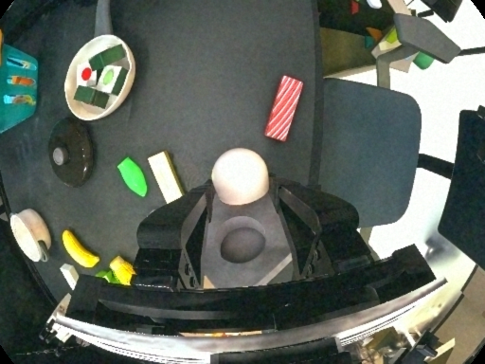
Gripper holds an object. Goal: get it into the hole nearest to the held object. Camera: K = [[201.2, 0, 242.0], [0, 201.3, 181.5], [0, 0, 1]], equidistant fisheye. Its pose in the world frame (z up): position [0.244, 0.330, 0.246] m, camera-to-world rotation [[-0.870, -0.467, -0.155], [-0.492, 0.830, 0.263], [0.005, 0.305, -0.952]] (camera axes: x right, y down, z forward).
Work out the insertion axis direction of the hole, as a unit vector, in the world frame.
[-0.55, 0.66, -0.51]
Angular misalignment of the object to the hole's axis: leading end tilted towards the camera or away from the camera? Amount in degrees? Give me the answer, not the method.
Towards, 23°
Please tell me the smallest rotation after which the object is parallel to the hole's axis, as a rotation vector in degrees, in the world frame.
[-17, -15, -2]
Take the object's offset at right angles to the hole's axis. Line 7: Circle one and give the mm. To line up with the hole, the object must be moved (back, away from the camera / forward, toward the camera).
Forward, toward the camera, 20.3 mm
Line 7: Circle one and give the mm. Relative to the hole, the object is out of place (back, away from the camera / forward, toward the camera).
Back, away from the camera, 20.3 mm
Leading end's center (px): [243, 191]
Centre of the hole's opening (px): [239, 238]
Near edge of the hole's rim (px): [246, 262]
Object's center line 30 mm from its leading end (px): [234, 152]
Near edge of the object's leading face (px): [249, 204]
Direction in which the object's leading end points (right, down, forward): [0.21, 0.88, 0.43]
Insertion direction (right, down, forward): [0.15, 0.65, 0.74]
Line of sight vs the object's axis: 62°
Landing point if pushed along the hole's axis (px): [249, 212]
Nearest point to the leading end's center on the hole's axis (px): [232, 220]
